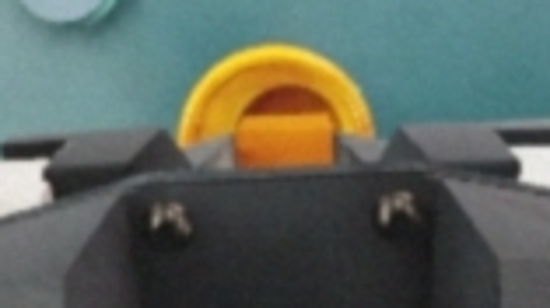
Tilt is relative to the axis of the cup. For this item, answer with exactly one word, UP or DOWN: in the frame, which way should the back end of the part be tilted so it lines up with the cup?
UP

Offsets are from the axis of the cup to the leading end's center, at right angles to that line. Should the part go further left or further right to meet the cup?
left

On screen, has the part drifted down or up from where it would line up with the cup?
Down
